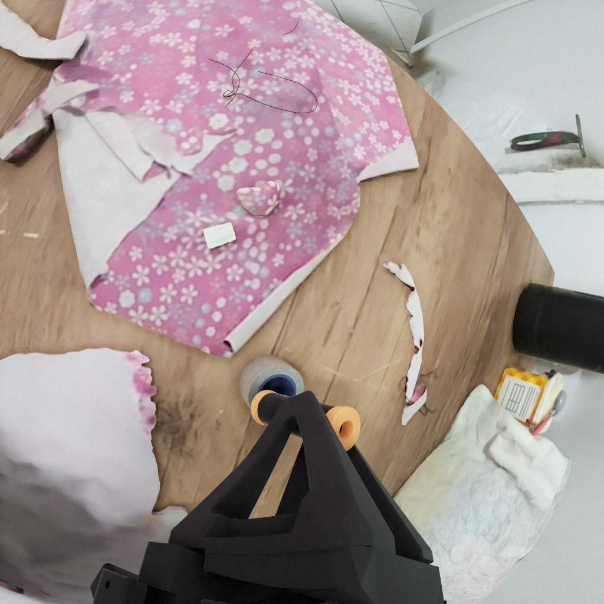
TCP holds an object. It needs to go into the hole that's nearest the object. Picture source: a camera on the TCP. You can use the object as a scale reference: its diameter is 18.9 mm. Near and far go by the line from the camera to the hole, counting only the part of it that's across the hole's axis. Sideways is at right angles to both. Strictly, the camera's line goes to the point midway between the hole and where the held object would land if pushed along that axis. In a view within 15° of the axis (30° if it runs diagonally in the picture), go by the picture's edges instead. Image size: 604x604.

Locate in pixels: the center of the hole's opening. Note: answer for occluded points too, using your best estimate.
(277, 393)
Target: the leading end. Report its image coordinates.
(265, 407)
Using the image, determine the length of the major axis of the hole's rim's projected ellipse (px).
36
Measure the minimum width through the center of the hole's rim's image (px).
30
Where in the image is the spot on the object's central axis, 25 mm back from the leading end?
(294, 416)
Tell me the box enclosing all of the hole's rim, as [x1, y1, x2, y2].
[260, 376, 293, 409]
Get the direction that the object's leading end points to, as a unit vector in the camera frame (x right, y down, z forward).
[-0.65, 0.10, 0.75]
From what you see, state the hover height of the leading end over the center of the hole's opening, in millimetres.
6.8
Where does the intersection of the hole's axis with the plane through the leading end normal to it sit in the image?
(282, 398)
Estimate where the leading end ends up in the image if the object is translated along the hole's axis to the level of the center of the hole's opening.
(261, 401)
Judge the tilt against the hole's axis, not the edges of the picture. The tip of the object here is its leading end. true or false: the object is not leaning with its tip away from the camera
false
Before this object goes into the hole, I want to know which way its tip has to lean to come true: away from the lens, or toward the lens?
Toward the lens
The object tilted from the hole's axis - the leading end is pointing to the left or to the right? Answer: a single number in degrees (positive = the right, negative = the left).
-19
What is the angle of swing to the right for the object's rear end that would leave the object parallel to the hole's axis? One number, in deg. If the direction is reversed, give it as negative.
-19
